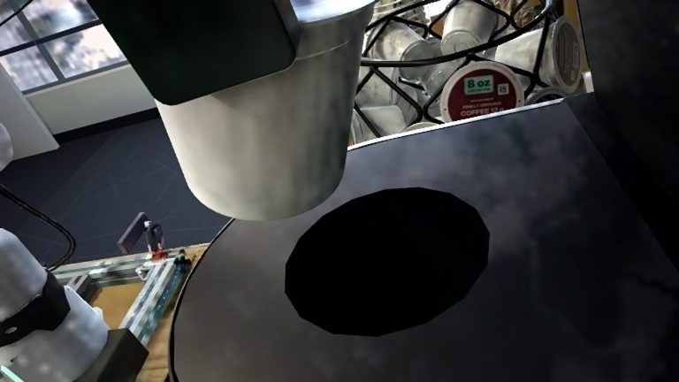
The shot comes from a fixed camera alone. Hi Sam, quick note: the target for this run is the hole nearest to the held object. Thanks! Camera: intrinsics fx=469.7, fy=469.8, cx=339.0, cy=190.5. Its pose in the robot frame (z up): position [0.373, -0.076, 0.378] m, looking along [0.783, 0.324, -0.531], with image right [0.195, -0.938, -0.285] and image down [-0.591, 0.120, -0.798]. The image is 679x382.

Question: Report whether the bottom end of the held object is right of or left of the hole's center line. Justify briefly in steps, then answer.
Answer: Leading end at (266, 170), hole at (381, 250)
Gap along the axis ≈ 33.5 mm
Pushed straight in, it lands at (312, 272)
Its miss has a component of 72.4 px left
Scale that way ≈ 3.71 px/mm
Offset = 72.4 / 3.71 = 19.5 mm
Final answer: Left
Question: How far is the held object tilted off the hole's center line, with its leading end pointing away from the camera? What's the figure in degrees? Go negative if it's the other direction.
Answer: +13
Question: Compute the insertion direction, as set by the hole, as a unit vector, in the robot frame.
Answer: [0.00, 0.00, -1.00]
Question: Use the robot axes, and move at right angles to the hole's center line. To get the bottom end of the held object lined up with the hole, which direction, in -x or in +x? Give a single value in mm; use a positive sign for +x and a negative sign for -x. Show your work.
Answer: Move right ≈ 19.5 mm, along [0.43, -0.91, 0.00]
Move away from the camera ≈ -2.2 mm, along [0.91, 0.43, 0.00]
x: 19.5 × 0.43 + -2.2 × 0.91 = 6.4 mm
Final answer: +6.4
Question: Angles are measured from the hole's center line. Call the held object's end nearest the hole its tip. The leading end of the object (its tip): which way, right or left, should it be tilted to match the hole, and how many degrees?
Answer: Right, 15°
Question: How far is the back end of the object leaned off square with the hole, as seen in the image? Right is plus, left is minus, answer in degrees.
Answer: 15°
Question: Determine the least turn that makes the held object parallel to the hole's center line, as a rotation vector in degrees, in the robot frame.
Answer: [-19, 5, 0]
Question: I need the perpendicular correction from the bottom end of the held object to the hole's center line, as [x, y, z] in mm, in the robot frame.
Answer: [6.3, -18.6, 0.0]
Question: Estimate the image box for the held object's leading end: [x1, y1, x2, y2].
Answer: [189, 127, 342, 225]
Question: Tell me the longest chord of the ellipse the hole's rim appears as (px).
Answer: 211
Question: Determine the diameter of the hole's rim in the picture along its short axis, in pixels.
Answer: 140
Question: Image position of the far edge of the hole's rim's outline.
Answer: (355, 198)
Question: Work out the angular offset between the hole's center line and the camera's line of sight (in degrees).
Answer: 49
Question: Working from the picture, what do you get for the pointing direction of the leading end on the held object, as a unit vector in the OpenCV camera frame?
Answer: [-0.03, 0.74, 0.67]
